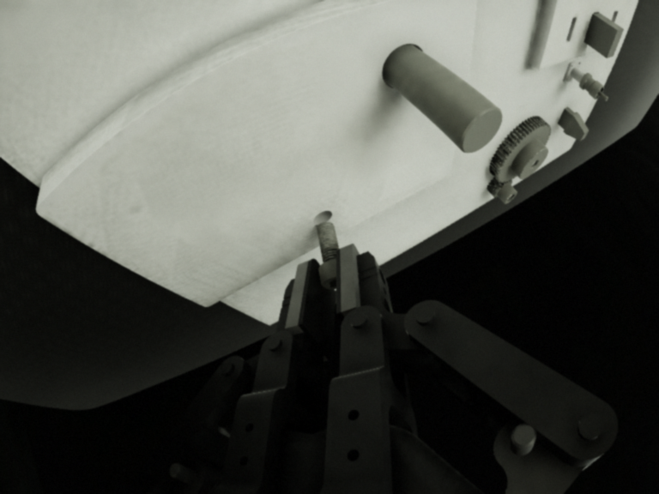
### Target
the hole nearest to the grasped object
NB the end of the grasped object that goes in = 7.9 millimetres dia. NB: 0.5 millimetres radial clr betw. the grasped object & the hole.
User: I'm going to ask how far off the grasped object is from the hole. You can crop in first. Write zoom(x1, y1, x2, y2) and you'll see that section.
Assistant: zoom(290, 180, 400, 290)
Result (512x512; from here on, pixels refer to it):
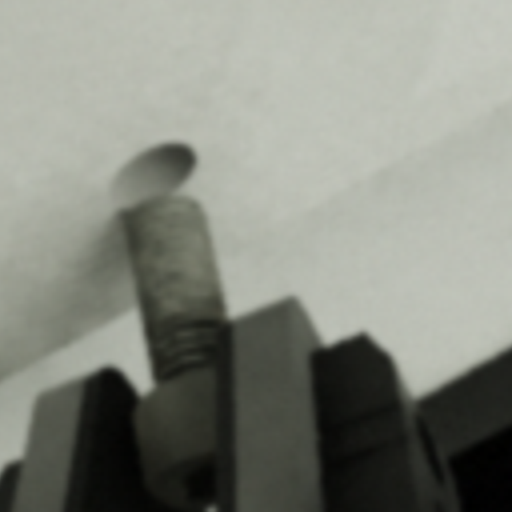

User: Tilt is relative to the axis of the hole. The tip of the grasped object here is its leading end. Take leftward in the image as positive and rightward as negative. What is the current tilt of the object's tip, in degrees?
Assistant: -16°

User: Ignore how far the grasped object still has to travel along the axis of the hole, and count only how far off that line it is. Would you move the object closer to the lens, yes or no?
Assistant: Yes

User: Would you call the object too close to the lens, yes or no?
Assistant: No

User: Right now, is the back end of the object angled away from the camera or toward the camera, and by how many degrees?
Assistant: Toward the camera, 5 degrees

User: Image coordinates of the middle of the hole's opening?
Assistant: (153, 177)

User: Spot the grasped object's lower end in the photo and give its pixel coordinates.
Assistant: (164, 218)

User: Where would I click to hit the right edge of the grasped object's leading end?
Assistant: (204, 205)

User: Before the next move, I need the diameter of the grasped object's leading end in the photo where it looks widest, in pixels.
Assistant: 83

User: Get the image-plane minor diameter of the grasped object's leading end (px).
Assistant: 46

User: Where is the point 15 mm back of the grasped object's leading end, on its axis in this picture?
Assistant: (191, 353)

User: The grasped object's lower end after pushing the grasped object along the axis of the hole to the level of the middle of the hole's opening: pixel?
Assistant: (153, 198)

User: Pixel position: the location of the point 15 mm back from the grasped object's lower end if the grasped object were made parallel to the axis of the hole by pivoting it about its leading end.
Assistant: (236, 341)

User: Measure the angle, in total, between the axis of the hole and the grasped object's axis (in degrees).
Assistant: 17
